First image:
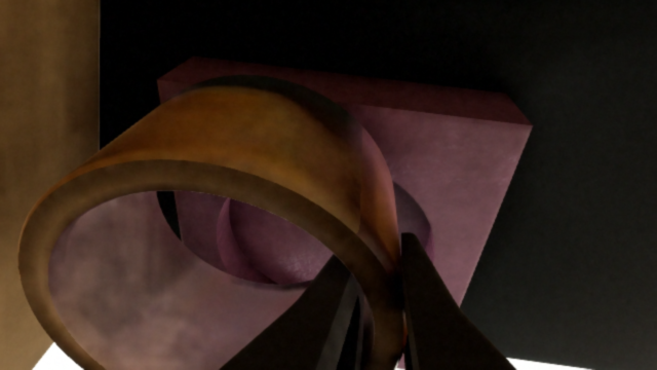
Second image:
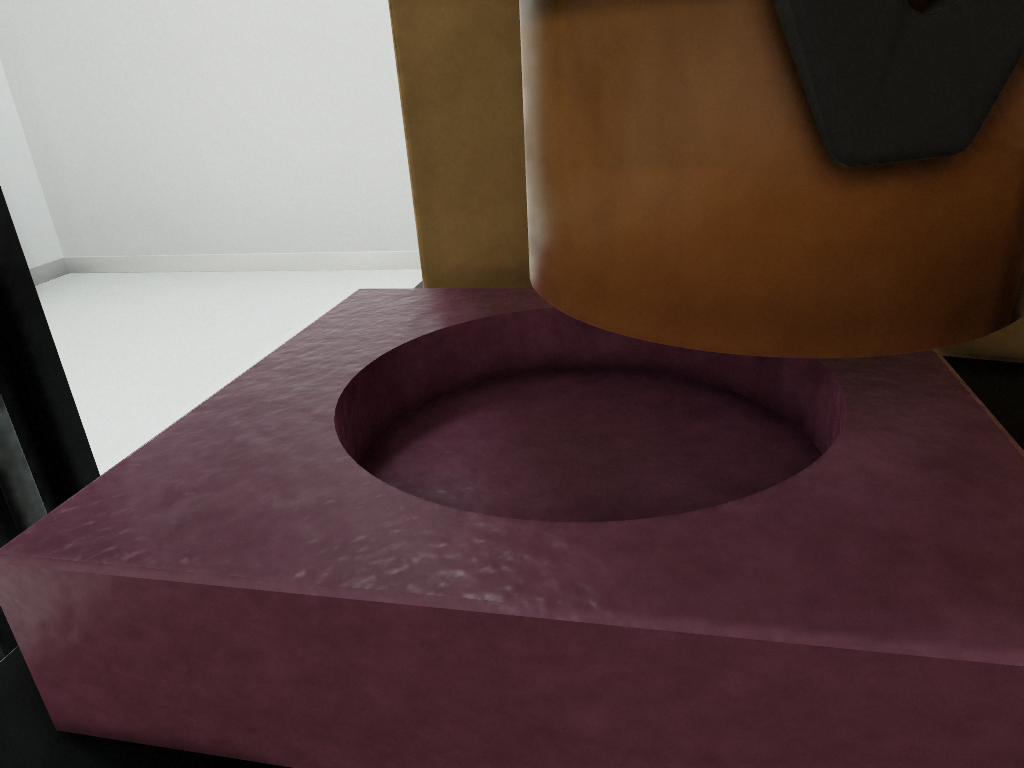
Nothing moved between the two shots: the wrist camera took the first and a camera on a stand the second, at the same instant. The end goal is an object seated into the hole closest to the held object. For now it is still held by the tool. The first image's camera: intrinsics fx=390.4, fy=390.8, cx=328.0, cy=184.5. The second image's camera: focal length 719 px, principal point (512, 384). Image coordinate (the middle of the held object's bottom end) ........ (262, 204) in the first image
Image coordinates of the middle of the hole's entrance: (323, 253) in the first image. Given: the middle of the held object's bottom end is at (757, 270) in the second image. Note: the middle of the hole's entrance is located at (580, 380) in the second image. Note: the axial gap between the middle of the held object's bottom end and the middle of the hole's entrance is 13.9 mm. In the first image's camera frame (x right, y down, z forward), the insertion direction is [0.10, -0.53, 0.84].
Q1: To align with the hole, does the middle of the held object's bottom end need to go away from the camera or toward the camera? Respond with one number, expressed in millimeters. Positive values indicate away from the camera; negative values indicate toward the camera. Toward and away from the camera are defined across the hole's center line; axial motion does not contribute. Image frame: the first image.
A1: 27

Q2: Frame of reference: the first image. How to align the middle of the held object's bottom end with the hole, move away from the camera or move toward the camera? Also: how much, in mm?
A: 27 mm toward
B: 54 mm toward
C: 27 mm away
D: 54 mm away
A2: C

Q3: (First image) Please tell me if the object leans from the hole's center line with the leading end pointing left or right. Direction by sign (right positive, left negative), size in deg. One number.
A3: -1

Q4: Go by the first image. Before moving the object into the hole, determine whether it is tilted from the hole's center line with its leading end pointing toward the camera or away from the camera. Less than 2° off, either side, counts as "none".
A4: none

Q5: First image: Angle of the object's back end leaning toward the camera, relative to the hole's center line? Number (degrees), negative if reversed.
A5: 1
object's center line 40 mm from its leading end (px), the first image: (223, 300)
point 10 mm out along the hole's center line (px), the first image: (320, 272)
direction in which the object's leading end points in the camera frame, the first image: [0.09, -0.52, 0.85]
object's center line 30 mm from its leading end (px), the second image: (774, 94)
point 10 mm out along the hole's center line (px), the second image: (579, 326)
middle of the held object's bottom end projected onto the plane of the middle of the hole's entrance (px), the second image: (752, 341)
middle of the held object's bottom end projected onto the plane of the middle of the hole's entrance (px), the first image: (272, 181)

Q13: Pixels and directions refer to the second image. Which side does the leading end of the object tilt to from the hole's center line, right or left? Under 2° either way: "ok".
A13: ok

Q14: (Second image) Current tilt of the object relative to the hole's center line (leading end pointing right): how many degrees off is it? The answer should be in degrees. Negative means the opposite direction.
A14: -1
